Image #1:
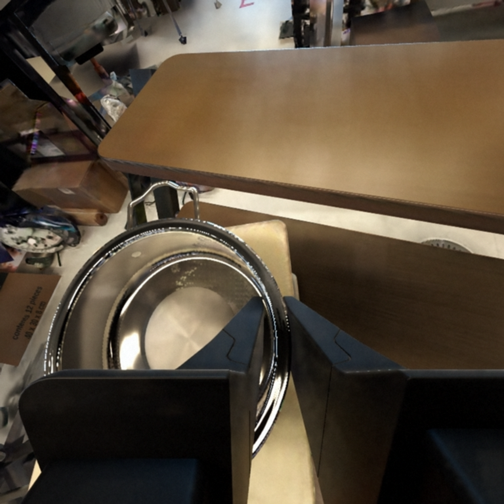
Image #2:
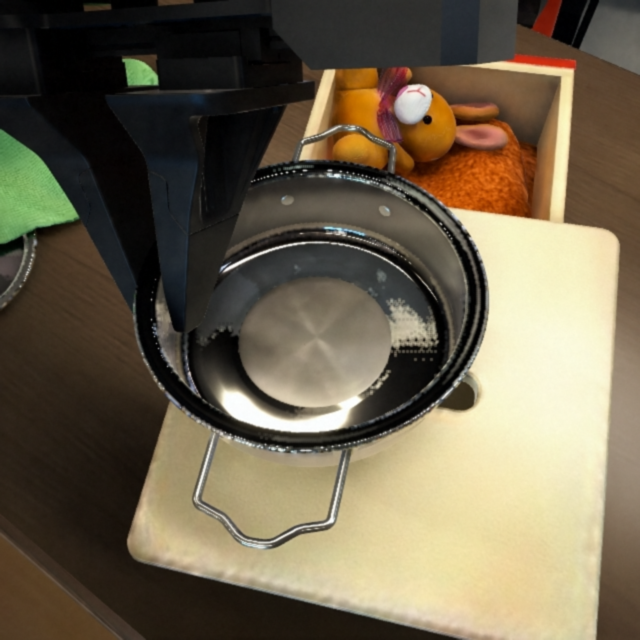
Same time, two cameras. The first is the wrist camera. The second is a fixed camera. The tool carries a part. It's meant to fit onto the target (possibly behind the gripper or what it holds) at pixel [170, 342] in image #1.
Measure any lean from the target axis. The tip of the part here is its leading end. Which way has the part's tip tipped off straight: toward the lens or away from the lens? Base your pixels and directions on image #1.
Away from the lens, by 3°.
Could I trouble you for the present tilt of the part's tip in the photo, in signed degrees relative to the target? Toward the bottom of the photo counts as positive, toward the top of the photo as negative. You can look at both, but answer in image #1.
-10°
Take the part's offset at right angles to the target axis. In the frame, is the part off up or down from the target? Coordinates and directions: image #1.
up
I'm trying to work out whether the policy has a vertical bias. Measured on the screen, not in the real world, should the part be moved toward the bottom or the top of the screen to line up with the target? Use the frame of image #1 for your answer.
Bottom
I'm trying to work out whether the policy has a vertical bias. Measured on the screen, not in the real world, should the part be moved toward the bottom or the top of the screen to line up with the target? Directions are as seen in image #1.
Bottom
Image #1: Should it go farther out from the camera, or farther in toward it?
Farther out from the camera, 24.0 mm.
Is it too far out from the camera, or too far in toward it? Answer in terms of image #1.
Too far in toward the camera, 24.0 mm.
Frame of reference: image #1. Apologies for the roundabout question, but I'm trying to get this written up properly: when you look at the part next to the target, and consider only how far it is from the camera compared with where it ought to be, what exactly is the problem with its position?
It's too close to the camera
